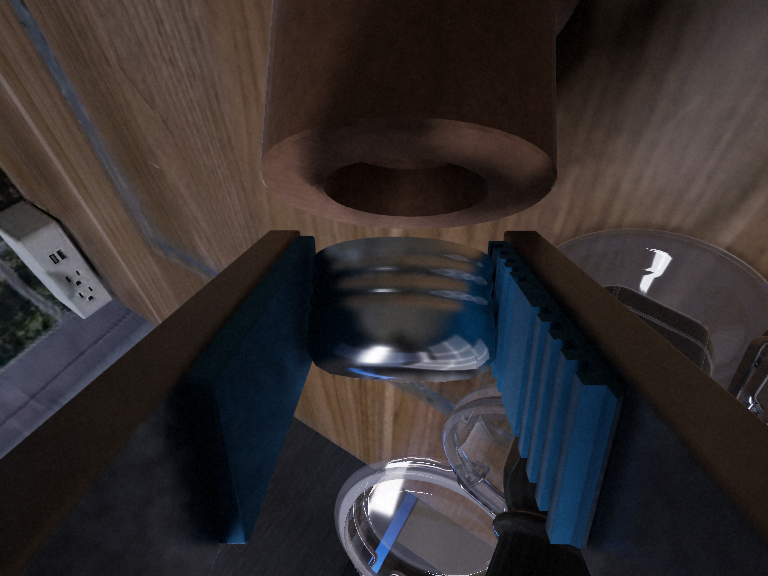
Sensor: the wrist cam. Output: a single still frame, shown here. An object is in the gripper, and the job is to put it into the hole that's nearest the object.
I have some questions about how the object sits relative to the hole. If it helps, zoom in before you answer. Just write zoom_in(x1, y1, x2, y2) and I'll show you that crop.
zoom_in(180, 10, 650, 480)
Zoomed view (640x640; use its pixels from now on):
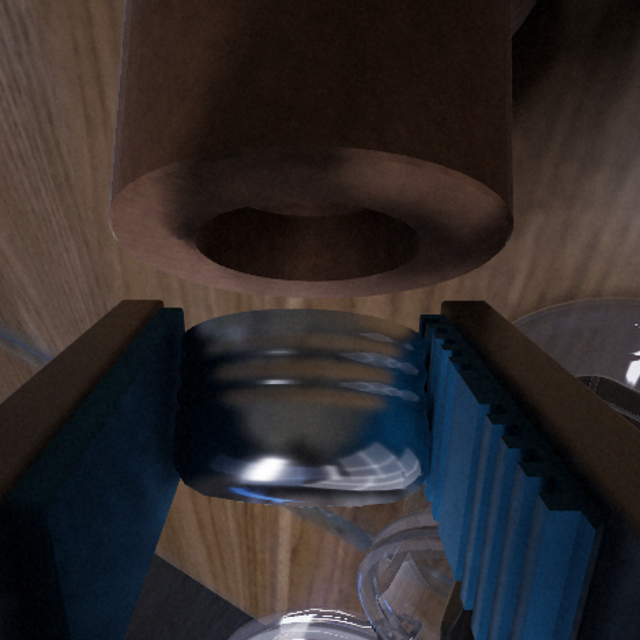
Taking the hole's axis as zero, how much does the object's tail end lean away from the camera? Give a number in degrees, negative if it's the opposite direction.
-6.4
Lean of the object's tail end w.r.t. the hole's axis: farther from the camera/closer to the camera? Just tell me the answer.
Closer
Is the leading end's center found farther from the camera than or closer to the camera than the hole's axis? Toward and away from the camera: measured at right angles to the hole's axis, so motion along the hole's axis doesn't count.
Closer
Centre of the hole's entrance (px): (306,249)
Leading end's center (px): (303,350)
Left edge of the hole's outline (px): (196,246)
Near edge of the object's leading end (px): (304,308)
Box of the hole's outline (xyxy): [194, 201, 421, 281]
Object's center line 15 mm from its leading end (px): (300,459)
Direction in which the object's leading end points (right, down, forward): [0.04, -0.97, 0.23]
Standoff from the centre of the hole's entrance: 17.9 mm
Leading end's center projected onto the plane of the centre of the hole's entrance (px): (307,227)
